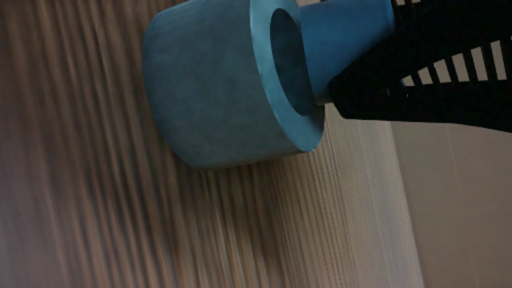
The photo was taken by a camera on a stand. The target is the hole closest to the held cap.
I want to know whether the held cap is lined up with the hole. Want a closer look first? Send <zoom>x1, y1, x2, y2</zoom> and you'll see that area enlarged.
<zoom>190, 0, 380, 190</zoom>
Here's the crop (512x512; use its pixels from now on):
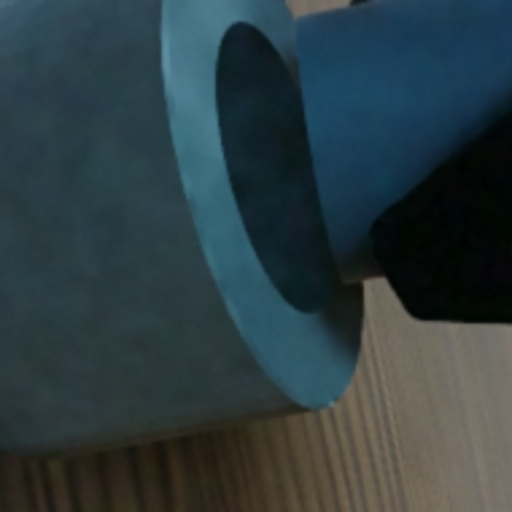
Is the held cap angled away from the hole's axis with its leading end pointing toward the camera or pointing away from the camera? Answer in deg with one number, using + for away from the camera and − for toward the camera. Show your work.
If it were straight, the held cap would be seen about 74° from end-on
It's seen about 85° from end-on
Its back end leans 85 - 74 = 11° away from the camera, so its leading end points toward the camera
Final answer: -11
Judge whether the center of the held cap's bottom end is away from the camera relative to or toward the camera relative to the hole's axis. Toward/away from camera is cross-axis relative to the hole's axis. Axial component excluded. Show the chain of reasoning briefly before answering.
Leading end at (323, 152), hole at (280, 168)
Gap along the axis ≈ 6.3 mm
Pushed straight in, it lands at (275, 165)
Its miss has a component of 4.4 px toward the camera
Scale that way ≈ 2.58 px/mm
Offset = 4.4 / 2.58 = 1.7 mm
Final answer: toward
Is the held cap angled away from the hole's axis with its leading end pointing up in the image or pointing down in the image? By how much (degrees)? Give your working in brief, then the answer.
Leading end at (323, 152)
20 mm back along its center line: (492, 118)
If it were straight, that would be at (487, 105)
The difference has a component of 14.2 px down in the image
At about 8.77 px/mm, that's 14.2 / 8.77 = 1.6 mm
Its back end leans asin(1.6 / 20) = 5° that way, so its leading end points up in the image
Final answer: up, 5 deg
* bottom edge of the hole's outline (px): (317, 311)
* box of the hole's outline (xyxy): [215, 22, 334, 313]
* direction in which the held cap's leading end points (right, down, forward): [-0.96, 0.15, 0.22]
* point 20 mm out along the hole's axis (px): (437, 124)
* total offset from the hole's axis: 1.8 mm
